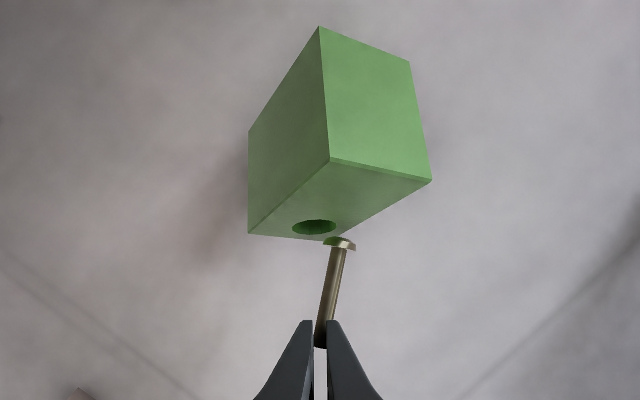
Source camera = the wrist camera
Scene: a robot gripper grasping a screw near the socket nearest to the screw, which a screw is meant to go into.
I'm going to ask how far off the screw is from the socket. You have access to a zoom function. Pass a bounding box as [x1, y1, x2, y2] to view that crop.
[210, 170, 400, 360]
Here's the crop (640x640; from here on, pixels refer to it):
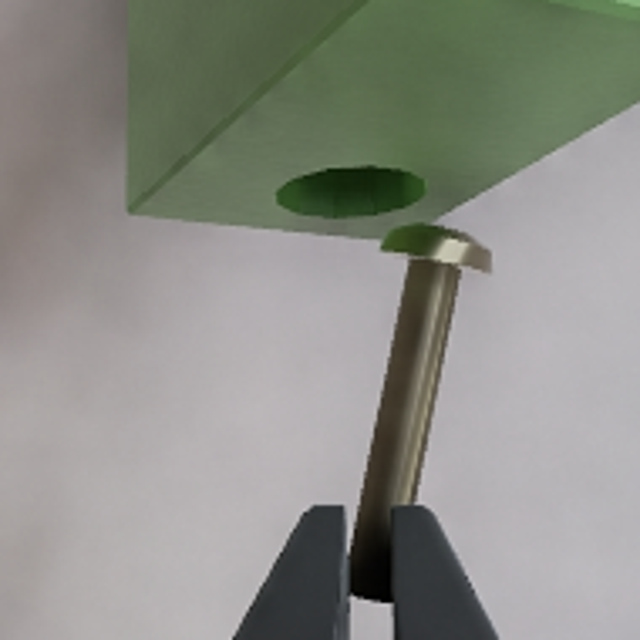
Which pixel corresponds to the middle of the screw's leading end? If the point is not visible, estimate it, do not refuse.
(442, 229)
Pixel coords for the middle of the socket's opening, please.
(351, 193)
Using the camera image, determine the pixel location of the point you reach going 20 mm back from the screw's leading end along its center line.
(395, 461)
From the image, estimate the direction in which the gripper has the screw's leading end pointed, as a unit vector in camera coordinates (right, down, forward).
[0.21, -0.96, 0.17]
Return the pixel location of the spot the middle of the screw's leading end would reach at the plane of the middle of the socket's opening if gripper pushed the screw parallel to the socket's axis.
(439, 198)
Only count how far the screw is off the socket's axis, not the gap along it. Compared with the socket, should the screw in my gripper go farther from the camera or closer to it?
It should go closer to the camera.
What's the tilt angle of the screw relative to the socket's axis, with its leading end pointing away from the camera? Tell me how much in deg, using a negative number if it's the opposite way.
-13
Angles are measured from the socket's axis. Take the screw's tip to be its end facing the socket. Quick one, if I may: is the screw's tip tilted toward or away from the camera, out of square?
Toward
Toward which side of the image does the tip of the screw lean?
Right
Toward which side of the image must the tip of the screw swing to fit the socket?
Left
